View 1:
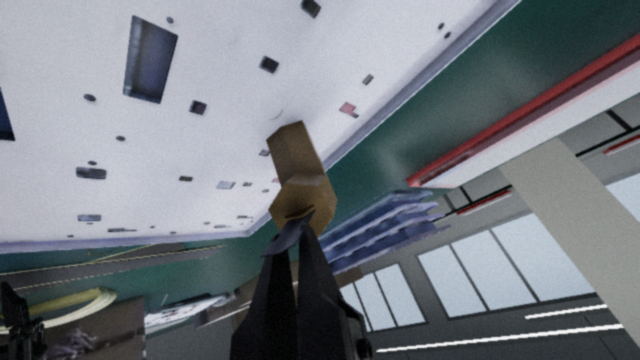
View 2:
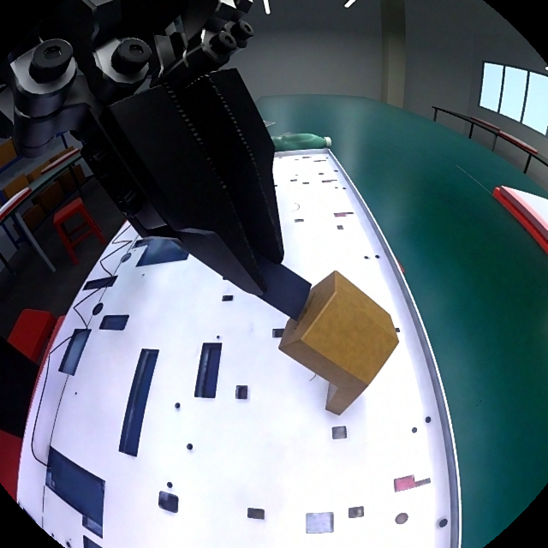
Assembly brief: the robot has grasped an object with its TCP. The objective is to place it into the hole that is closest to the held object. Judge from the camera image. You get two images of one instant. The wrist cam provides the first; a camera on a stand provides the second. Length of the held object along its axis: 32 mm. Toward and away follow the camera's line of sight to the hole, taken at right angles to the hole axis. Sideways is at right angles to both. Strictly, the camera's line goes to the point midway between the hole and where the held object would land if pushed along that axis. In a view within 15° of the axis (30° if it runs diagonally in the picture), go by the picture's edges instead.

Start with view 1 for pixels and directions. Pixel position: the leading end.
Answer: (302,216)
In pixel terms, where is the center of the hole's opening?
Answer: (300,213)
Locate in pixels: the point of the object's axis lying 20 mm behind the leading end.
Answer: (288,236)
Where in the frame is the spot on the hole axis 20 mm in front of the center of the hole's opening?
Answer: (289,230)
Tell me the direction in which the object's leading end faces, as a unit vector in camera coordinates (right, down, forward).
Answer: [0.20, -0.26, 0.95]
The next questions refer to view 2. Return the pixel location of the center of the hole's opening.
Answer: (307,309)
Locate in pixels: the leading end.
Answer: (305,301)
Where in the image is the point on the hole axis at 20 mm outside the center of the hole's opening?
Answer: (258,273)
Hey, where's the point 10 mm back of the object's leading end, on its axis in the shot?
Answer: (280,285)
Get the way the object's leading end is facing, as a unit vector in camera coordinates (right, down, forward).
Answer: [0.83, 0.54, 0.11]
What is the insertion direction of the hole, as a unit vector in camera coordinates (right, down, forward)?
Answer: [0.80, 0.60, 0.05]
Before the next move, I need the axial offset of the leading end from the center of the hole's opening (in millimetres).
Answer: 2
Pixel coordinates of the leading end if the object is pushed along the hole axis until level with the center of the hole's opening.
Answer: (310,305)
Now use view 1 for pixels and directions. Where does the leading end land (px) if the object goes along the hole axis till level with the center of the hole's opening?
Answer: (303,214)
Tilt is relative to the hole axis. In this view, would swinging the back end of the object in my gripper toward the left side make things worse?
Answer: Yes
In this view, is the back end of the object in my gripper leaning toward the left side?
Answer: Yes
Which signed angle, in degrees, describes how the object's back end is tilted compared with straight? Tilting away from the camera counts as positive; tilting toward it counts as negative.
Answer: +5°
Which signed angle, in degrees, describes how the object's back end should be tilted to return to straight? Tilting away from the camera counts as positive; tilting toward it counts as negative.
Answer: -5°
